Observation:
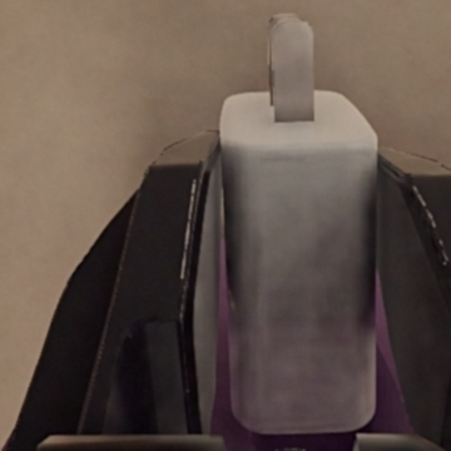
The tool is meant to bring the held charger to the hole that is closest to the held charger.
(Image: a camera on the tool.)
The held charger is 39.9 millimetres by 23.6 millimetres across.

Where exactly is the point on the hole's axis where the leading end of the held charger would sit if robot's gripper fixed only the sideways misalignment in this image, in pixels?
[320, 356]
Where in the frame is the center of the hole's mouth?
[320, 381]
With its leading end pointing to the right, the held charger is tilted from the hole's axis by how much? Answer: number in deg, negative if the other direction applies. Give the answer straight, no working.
+1
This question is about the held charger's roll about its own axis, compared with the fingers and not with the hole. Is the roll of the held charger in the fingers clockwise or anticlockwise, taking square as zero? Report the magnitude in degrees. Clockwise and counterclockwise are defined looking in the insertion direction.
anticlockwise, 2°
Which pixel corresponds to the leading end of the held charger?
[295, 356]
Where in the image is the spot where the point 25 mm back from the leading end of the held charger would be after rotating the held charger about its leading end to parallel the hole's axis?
[295, 221]
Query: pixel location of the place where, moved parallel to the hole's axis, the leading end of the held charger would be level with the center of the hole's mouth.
[295, 380]
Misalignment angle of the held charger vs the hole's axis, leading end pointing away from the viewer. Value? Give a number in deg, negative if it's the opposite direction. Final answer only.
+5
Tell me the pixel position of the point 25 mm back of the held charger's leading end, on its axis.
[292, 225]
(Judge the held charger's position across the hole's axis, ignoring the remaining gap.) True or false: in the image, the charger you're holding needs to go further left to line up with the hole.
False
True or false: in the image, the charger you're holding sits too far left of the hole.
True
